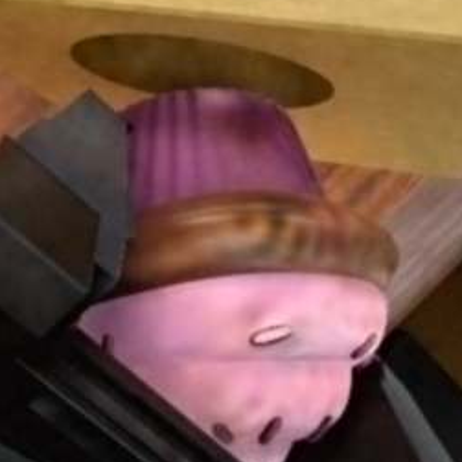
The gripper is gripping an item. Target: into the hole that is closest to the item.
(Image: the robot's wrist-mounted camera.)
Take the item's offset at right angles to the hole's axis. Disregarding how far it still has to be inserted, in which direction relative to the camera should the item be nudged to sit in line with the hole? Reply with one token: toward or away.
toward
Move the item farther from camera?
No
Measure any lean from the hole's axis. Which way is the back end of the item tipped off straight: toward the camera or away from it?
The back end is tipped toward the camera.
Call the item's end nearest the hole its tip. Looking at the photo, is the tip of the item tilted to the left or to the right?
To the left.
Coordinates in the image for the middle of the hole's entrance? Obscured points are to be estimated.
(200, 77)
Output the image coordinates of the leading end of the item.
(193, 130)
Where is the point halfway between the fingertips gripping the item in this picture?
(198, 275)
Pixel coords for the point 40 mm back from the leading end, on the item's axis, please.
(219, 391)
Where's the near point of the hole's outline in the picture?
(206, 39)
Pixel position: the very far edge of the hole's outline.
(196, 102)
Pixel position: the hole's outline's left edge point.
(70, 56)
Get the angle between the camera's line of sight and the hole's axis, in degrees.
77 deg
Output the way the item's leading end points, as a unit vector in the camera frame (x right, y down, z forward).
[-0.08, -0.93, 0.37]
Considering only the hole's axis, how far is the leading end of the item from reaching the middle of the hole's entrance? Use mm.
7.2 mm
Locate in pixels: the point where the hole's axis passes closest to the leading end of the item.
(193, 123)
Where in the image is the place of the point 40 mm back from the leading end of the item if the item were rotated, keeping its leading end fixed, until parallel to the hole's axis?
(153, 384)
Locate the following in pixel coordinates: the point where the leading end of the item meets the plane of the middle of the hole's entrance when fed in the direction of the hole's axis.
(200, 86)
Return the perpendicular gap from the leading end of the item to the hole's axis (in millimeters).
6.6 mm
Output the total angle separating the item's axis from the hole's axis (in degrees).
21 deg
